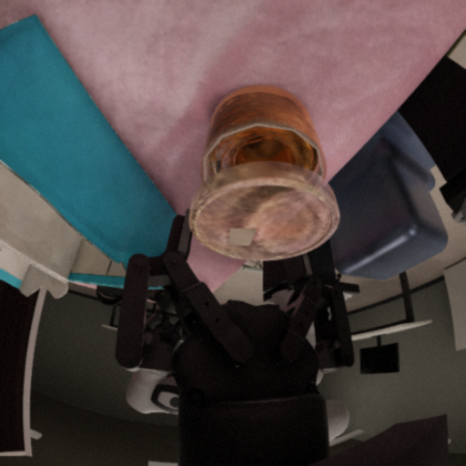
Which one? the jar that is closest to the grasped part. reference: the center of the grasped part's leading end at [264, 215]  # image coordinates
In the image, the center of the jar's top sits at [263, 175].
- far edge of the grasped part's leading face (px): [264, 248]
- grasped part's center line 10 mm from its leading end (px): [264, 229]
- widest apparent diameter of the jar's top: 120 px
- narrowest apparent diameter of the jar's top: 85 px
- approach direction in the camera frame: [0.06, -0.86, 0.50]
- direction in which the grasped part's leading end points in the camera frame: [0.04, -0.86, 0.50]
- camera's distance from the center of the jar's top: 15.1 cm
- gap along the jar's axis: 27.4 mm
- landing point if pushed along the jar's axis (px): [263, 182]

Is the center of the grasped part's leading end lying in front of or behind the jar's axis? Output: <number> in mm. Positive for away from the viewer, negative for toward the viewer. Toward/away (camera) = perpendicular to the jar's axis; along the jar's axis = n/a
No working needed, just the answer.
6.8

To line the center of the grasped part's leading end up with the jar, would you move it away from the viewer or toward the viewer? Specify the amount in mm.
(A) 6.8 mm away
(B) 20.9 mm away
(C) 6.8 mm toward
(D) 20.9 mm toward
C
